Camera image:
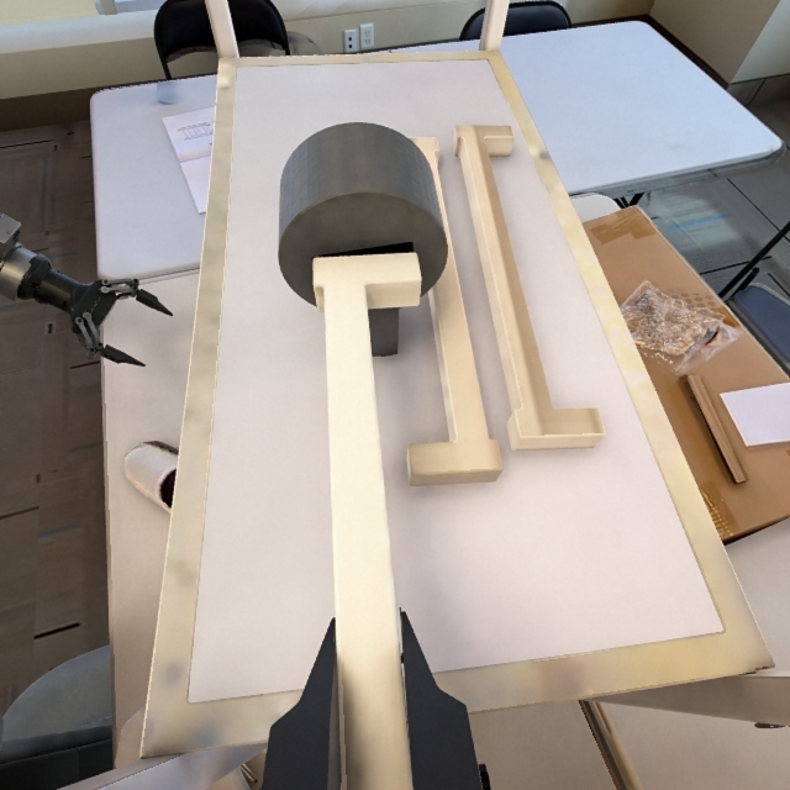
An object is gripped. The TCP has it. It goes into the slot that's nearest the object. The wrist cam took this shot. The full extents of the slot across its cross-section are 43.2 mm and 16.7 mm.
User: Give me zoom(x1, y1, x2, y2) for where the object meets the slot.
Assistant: zoom(120, 140, 610, 630)
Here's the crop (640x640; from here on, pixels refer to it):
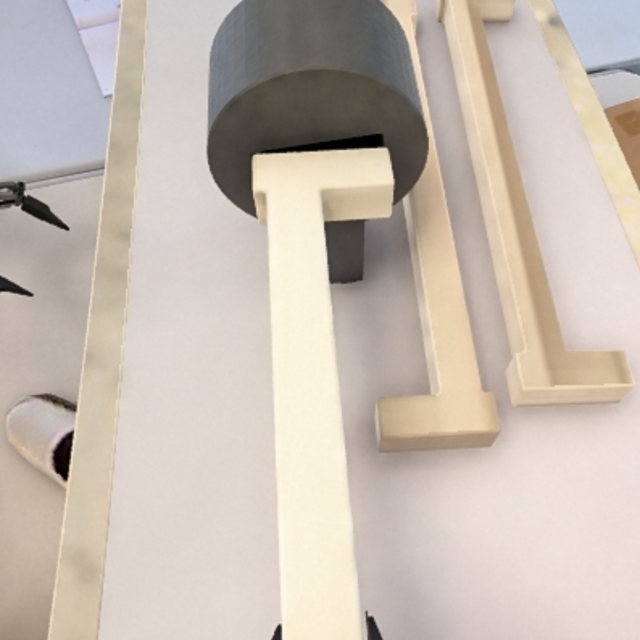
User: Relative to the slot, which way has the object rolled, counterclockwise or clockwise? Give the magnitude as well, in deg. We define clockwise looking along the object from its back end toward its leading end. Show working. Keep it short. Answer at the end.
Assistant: Across its leading end, its midline runs from (254, 172) to (387, 164)
Matched to the slot, that would run from (256, 178) to (387, 158)
So it's rolled about 7° clockwise
Final answer: clockwise, 7°
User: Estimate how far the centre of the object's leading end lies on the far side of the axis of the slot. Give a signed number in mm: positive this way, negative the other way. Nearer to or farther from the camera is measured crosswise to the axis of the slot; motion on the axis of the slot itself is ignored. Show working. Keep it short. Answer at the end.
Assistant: Leading end at (321, 168), slot at (319, 161)
Gap along the axis ≈ 5.0 mm
Pushed straight in, it lands at (320, 157)
Its miss has a component of 4.7 px towards the camera
Scale that way ≈ 2.24 px/mm
Offset = 4.7 / 2.24 = 2.1 mm
Final answer: -2.1
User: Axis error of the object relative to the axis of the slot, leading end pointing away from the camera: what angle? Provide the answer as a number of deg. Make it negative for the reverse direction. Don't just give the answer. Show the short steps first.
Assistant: Leading end at (321, 168)
50 mm back along its center line: (333, 296)
If it were straight, that would be at (333, 299)
The difference has a component of 2.8 px towards the camera
At about 1.91 px/mm, that's 2.8 / 1.91 = 1.5 mm
Its back end leans asin(1.5 / 50) = 2° that way, so its leading end points away from the camera
Final answer: 2
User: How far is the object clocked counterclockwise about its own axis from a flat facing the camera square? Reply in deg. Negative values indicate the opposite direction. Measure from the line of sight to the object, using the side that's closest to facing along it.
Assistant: -2
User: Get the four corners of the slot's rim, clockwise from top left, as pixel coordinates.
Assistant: (248, 153), (383, 132), (386, 169), (261, 188)
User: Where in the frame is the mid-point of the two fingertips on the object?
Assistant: (323, 618)
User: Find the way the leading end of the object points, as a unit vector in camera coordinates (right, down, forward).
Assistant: [-0.10, -0.85, 0.51]
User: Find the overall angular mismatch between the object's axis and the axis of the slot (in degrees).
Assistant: 2°
